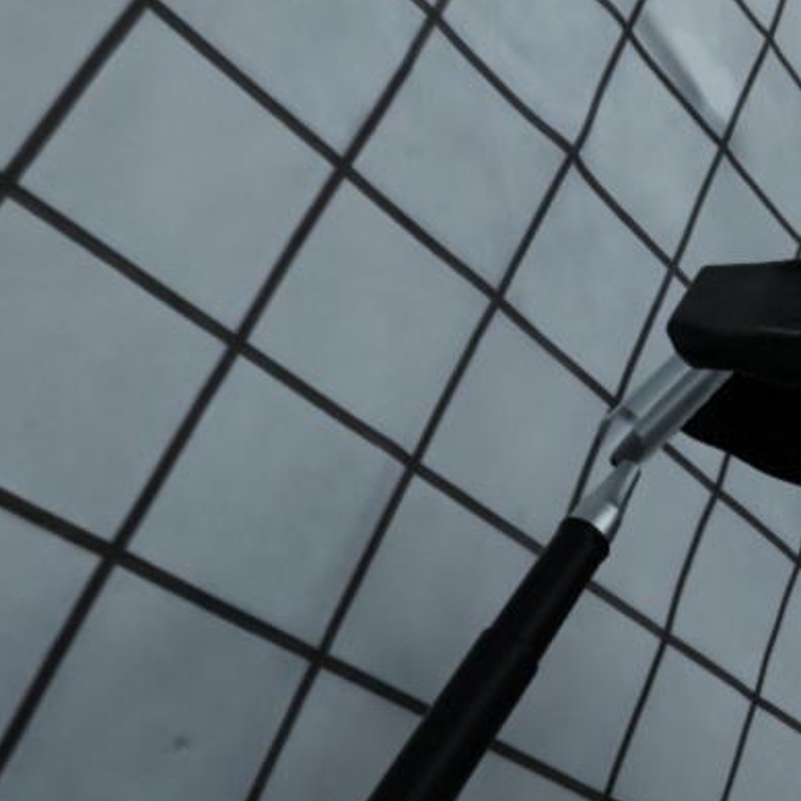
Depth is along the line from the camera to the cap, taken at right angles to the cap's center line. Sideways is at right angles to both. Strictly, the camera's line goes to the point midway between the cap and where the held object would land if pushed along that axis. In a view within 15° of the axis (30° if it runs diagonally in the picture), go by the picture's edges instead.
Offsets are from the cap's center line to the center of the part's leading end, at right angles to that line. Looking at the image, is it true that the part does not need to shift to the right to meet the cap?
Yes
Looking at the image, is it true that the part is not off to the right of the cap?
No
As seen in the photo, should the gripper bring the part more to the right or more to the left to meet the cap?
It should bring it more to the left.
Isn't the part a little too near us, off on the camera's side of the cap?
No
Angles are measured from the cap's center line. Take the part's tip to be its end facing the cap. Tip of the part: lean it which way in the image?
Right
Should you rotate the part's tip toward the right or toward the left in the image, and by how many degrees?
Toward the right, 9°
